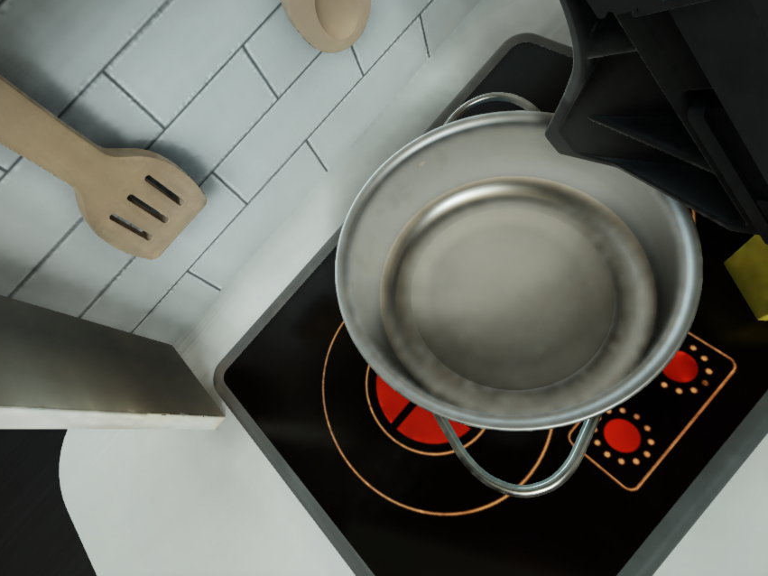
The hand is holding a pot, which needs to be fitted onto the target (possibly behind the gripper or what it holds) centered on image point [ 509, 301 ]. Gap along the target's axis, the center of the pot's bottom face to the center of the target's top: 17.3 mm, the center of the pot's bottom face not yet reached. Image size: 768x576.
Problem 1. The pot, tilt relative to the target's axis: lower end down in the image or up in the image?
down

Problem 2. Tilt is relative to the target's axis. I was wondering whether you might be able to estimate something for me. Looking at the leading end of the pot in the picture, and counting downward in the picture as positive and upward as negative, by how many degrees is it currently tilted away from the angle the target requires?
+2°

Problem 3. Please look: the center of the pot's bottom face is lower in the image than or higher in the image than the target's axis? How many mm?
lower, 0.2 mm

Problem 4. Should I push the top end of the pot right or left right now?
Right
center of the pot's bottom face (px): (503, 293)
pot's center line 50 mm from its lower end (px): (490, 252)
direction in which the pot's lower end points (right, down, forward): [0.43, 0.41, 0.81]
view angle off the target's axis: 15 degrees
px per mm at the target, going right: 2.2
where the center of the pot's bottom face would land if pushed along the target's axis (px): (504, 302)
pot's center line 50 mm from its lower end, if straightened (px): (500, 255)
